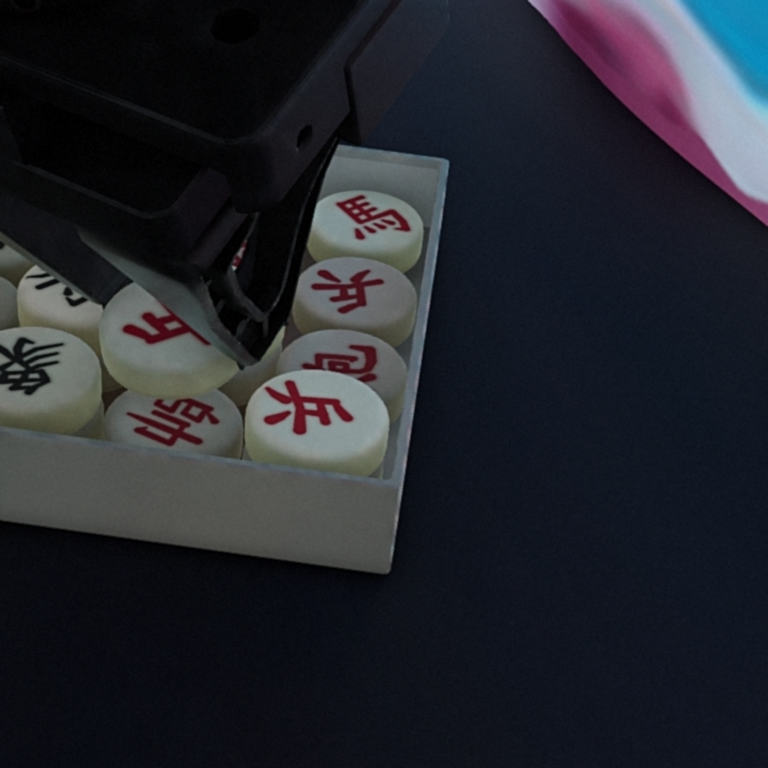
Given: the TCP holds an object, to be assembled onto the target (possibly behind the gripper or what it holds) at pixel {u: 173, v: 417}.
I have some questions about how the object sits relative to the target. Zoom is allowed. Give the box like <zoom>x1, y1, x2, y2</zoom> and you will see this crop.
<zoom>60, 260, 290, 490</zoom>
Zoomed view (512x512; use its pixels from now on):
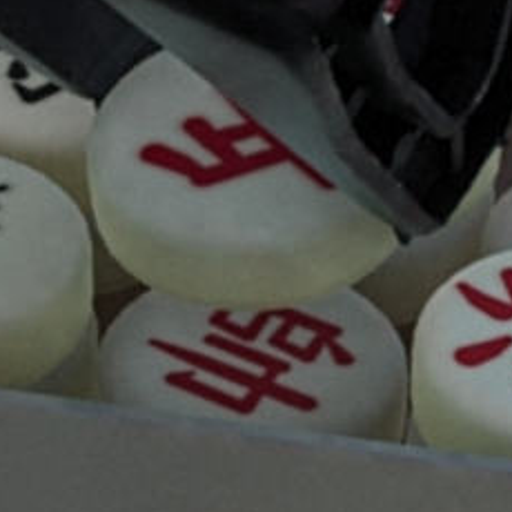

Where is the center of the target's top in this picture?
(252, 351)

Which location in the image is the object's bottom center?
(257, 207)

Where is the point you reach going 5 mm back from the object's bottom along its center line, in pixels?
(253, 163)

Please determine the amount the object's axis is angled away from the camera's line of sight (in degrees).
46.3°

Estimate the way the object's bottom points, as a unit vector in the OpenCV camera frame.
[-0.02, 0.71, 0.71]

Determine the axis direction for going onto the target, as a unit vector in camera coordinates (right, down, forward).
[-0.09, 0.78, 0.62]

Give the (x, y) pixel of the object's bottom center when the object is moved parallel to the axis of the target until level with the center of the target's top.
(255, 351)

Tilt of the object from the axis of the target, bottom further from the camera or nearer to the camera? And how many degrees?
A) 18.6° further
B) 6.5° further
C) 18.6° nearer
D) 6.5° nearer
B

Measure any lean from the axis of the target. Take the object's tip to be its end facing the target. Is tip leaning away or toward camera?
away

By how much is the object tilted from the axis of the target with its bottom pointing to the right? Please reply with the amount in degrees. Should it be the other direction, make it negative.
4.4
